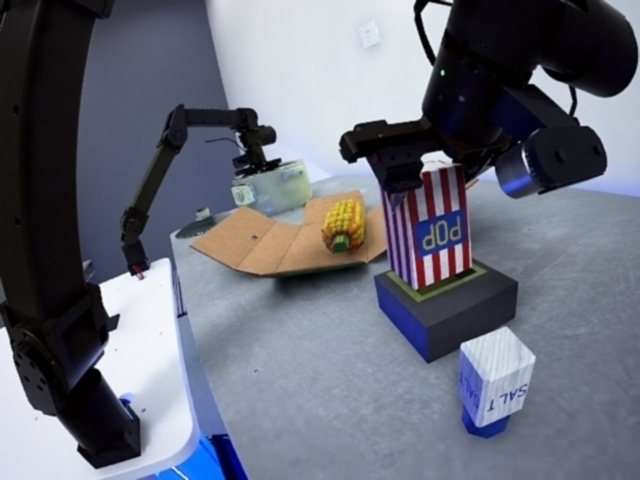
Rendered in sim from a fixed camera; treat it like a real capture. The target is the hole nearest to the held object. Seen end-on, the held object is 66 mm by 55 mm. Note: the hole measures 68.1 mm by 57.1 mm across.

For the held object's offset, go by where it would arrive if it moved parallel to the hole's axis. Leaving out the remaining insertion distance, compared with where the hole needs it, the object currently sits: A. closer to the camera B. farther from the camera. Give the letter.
A
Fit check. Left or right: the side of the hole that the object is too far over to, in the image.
Left
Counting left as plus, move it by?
-5.6 mm
